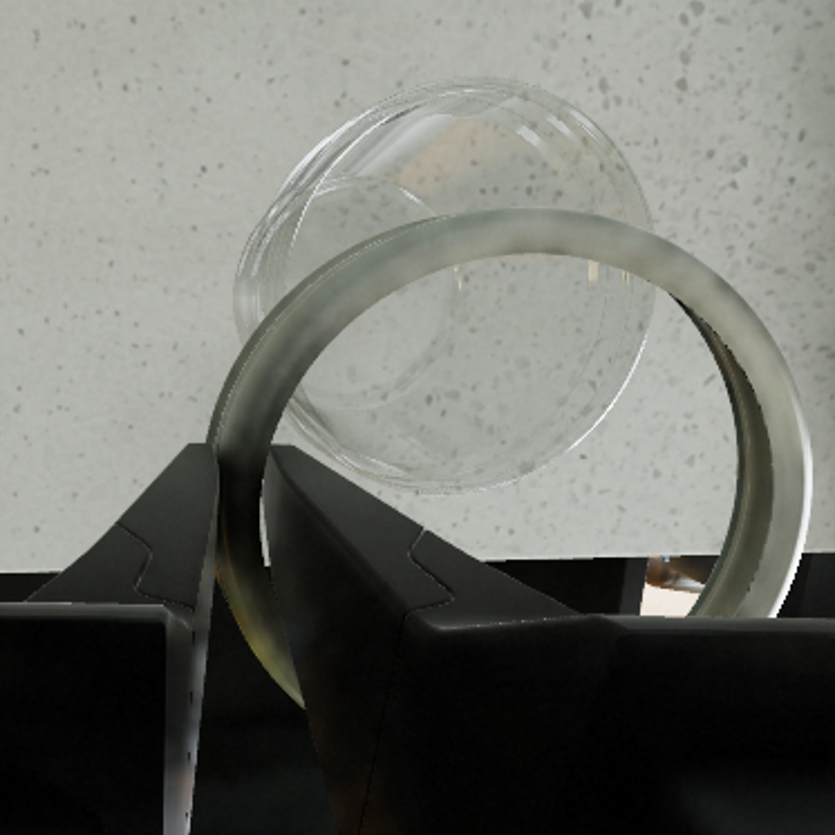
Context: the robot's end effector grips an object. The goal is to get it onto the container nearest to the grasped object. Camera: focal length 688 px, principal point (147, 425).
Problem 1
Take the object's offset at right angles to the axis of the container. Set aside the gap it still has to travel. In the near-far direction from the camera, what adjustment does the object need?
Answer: Move it farther from the camera.
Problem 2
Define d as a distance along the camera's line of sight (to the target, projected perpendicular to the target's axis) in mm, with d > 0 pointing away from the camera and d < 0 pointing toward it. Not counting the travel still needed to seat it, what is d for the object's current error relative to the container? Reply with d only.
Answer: -8
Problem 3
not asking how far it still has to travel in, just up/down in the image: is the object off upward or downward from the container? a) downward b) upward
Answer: a
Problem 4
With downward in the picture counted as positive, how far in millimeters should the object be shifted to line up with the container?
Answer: -34 mm
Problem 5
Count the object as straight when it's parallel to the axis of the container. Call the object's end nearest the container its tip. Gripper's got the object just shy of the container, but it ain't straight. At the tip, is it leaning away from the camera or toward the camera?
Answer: Away
